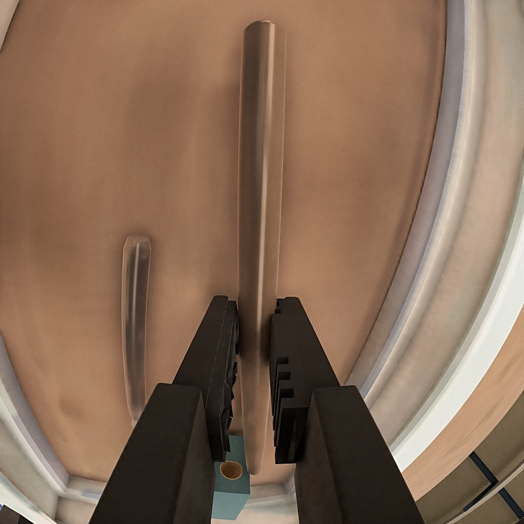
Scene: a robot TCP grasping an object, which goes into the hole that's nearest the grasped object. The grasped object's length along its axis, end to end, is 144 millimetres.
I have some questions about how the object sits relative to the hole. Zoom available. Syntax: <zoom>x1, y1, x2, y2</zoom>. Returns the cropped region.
<zoom>190, 410, 290, 510</zoom>
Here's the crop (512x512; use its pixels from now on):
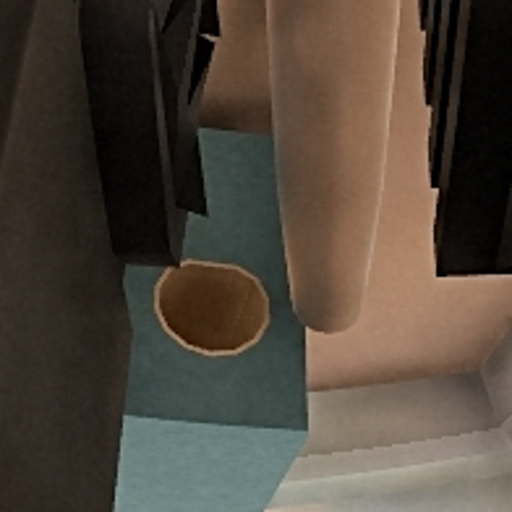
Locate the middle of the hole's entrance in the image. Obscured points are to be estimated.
[210, 305]
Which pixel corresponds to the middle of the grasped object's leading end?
[327, 311]
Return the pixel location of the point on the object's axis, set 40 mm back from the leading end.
[331, 23]
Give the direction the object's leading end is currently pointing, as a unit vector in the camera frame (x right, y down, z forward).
[-0.03, 0.95, 0.32]
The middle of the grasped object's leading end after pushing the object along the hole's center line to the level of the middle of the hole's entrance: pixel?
[320, 325]
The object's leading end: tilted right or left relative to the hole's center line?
right
